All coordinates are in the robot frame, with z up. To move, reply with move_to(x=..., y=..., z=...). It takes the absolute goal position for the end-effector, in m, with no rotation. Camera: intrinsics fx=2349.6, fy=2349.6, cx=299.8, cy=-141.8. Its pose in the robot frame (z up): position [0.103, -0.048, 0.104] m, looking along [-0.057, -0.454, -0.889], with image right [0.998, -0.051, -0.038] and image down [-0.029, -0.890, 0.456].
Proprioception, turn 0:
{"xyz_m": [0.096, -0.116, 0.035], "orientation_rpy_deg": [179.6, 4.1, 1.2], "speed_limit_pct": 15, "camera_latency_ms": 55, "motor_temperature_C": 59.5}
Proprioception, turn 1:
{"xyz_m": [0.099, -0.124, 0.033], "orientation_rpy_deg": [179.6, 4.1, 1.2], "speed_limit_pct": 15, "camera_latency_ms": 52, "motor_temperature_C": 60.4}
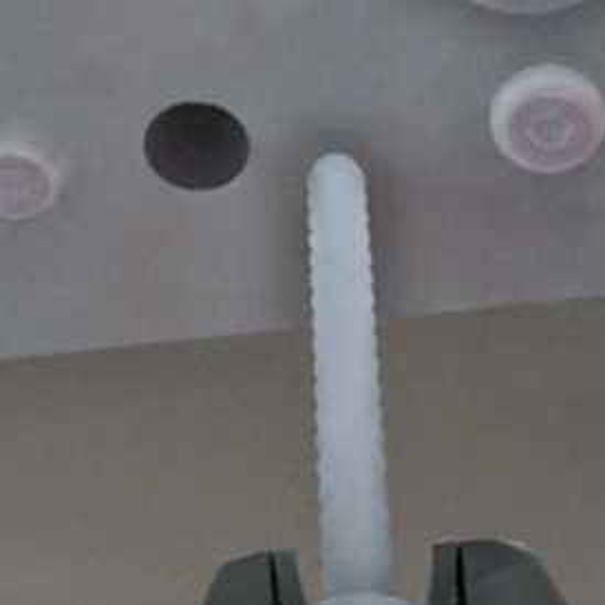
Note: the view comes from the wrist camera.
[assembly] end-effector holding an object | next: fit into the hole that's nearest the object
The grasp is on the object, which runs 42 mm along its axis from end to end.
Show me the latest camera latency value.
52 ms

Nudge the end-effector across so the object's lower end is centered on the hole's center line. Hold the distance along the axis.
move_to(x=0.091, y=-0.123, z=0.033)

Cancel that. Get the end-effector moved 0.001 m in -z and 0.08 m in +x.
move_to(x=0.179, y=-0.124, z=0.032)
